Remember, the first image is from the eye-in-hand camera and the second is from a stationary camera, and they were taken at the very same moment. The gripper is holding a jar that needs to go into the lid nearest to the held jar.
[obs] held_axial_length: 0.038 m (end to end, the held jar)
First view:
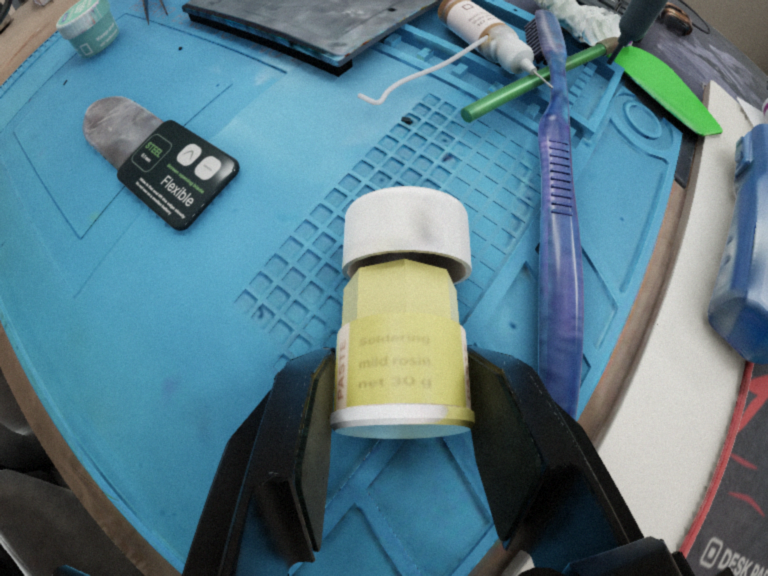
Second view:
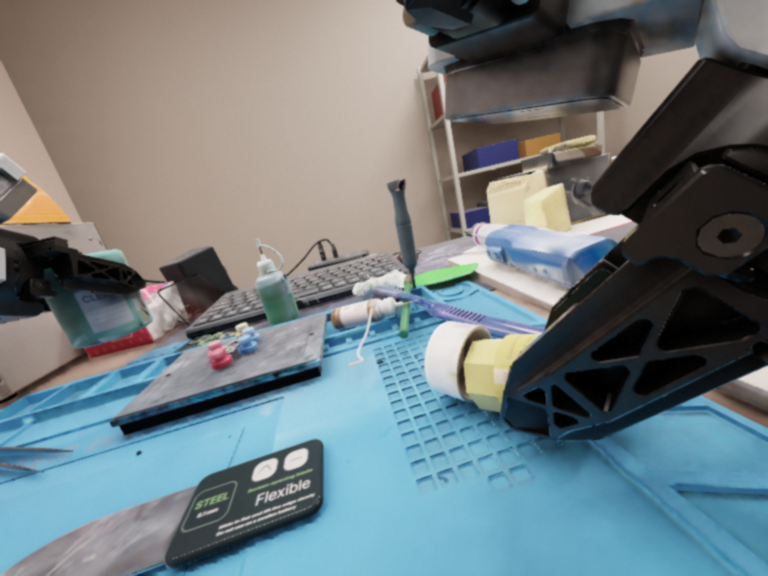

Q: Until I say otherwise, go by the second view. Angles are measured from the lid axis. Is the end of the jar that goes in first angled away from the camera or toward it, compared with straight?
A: away
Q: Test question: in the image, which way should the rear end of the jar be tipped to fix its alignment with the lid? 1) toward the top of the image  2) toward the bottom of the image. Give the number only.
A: 2
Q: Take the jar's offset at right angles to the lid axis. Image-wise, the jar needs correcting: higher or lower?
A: Higher
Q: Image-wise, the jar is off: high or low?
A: Low
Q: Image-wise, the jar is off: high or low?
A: Low
